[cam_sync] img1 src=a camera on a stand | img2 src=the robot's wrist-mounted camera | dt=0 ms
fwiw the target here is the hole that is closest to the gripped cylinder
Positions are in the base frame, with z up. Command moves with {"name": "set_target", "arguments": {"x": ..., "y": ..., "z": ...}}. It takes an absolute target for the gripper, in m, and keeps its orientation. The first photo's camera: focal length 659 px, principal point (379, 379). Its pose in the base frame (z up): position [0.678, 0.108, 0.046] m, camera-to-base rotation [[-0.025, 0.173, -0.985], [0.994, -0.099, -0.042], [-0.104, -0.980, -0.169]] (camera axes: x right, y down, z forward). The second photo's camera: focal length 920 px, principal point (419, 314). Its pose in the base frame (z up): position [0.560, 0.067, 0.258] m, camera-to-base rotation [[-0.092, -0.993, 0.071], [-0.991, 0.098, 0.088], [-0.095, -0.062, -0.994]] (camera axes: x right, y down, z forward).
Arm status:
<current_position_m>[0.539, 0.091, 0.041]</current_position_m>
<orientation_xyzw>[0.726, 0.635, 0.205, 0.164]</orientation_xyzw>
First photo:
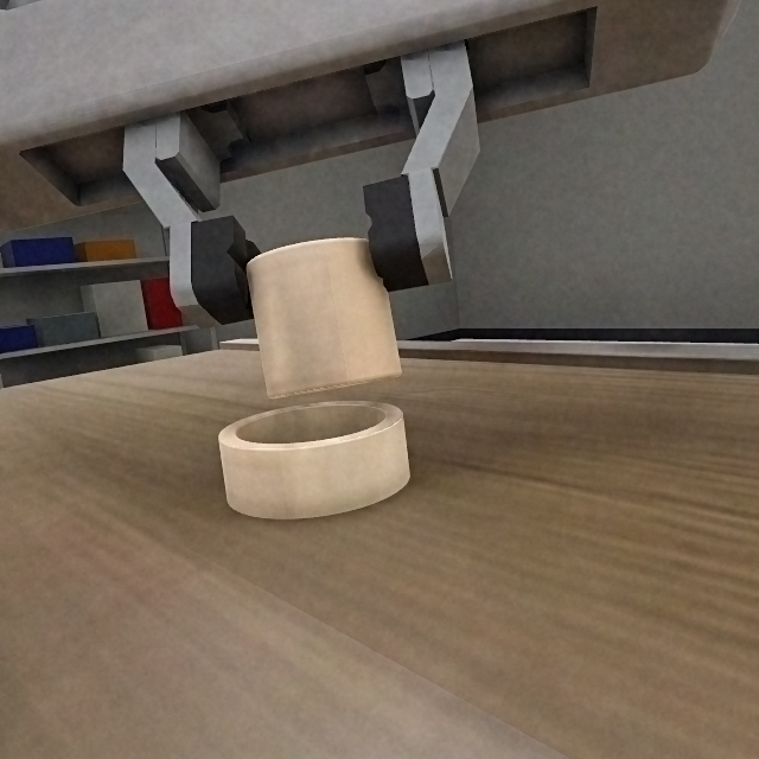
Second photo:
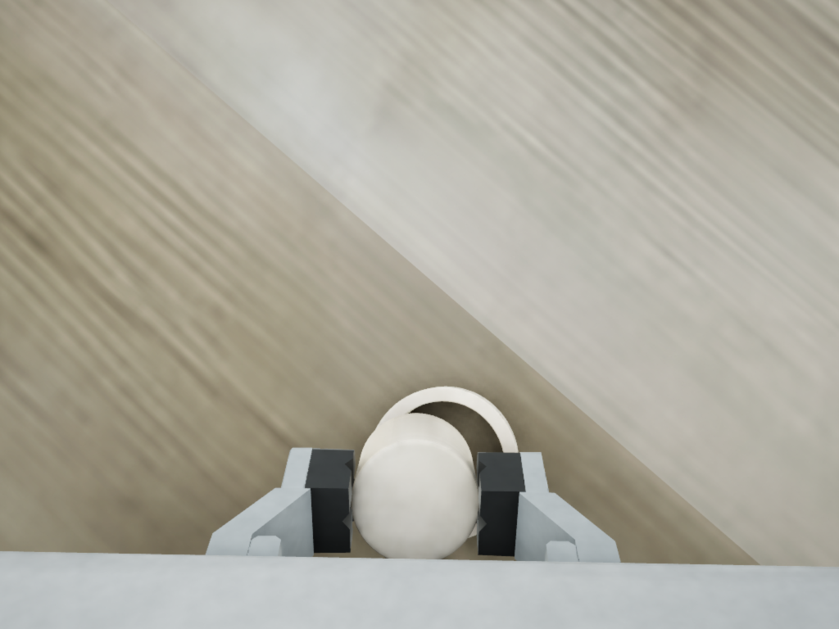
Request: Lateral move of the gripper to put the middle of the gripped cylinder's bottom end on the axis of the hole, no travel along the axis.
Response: {"name": "set_target", "arguments": {"x": 0.539, "y": 0.085, "z": 0.041}}
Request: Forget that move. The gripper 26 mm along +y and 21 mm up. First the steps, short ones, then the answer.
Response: Now at [0.539, 0.091, 0.041]
Move by [0.000, 0.026, 0.021]
x: 0.539 + 0.000 = 0.539
y: 0.091 + 0.026 = 0.117
z: 0.041 + 0.021 = 0.062
Answer: {"name": "set_target", "arguments": {"x": 0.539, "y": 0.117, "z": 0.062}}
